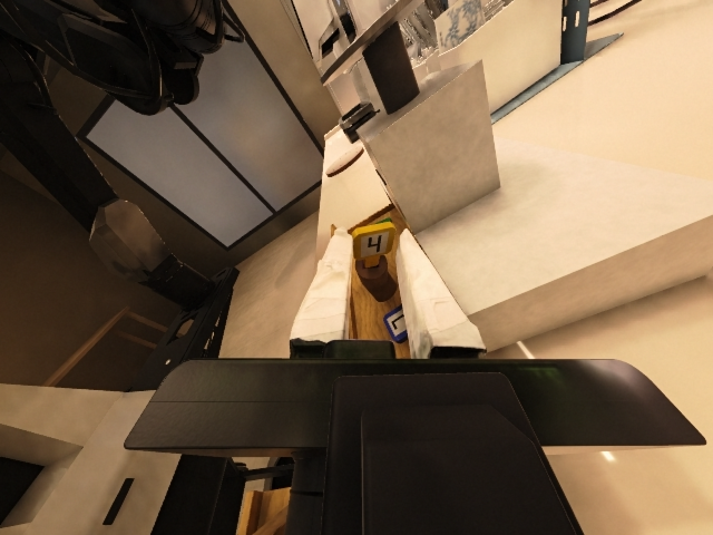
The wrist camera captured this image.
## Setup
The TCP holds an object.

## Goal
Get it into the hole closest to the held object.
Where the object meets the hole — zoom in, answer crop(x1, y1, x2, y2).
crop(320, 200, 440, 320)
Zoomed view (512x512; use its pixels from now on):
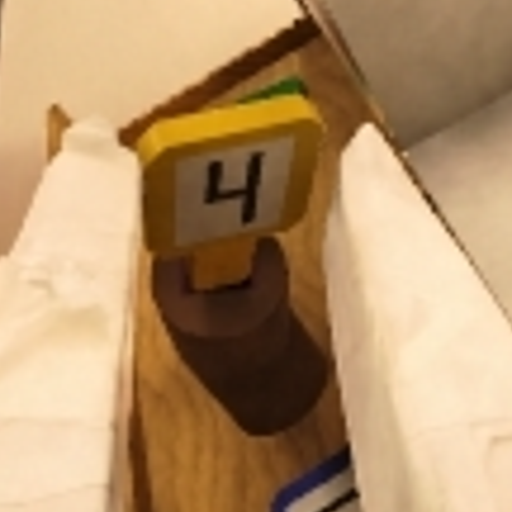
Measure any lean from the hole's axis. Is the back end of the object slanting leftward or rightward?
It slants rightward.
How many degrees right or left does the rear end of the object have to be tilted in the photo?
10° left.
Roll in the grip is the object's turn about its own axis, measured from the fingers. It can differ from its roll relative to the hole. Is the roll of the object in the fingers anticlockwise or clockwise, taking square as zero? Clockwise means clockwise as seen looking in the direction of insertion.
Anticlockwise
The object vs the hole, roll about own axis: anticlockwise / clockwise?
Anticlockwise
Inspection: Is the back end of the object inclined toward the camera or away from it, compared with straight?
The back end is inclined 9° away from the camera.
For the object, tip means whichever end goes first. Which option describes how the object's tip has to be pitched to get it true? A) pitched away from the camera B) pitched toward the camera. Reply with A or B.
A
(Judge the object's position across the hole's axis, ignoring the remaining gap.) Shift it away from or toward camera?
Away
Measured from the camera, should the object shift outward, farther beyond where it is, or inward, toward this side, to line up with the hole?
Outward
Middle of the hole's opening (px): (217, 273)
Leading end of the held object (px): (216, 280)
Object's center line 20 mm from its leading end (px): (224, 207)
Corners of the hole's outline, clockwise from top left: (184, 259), (248, 253), (251, 286), (186, 292)
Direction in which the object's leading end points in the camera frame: [0.00, 0.55, 0.84]
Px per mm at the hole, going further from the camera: 5.2
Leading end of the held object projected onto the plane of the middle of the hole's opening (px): (218, 285)
